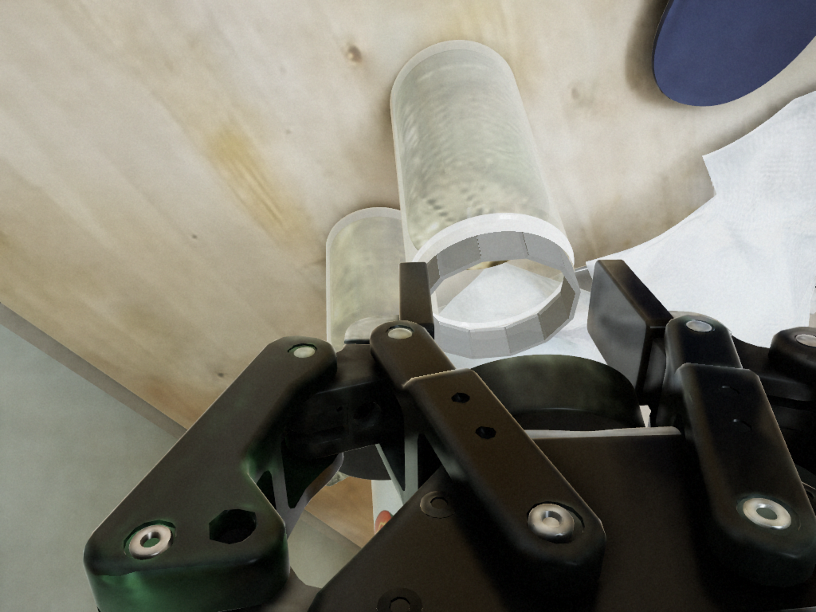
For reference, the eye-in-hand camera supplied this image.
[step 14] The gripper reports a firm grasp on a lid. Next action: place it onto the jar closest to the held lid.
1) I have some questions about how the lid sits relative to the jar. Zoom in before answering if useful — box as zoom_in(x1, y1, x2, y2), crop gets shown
zoom_in(350, 210, 670, 530)
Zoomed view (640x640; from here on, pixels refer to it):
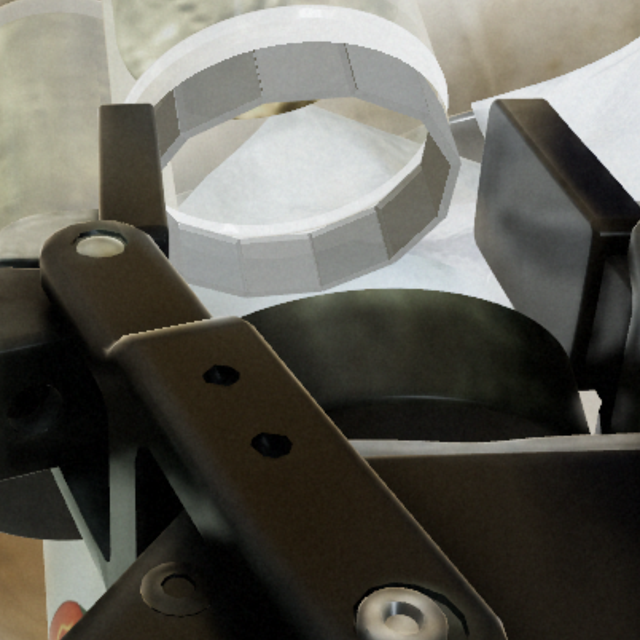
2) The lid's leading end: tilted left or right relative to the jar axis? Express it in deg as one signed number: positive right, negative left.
+4
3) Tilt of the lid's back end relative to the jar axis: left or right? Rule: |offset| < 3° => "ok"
left
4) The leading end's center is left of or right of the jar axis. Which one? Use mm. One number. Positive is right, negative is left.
+0.9
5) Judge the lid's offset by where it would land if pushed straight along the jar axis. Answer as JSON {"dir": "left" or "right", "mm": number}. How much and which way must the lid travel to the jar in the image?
{"dir": "left", "mm": 0.9}
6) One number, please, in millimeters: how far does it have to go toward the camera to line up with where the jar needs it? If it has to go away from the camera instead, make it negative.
-1.8 mm
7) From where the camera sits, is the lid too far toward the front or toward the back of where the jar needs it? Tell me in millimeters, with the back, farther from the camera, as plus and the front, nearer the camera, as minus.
-1.8 mm
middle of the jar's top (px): (295, 204)
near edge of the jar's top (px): (269, 96)
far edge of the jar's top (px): (316, 293)
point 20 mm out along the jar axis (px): (324, 328)
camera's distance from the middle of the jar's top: 17.5 cm
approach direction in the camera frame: [-0.09, -0.77, 0.64]
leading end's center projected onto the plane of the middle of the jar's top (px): (300, 195)
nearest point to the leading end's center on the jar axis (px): (345, 420)
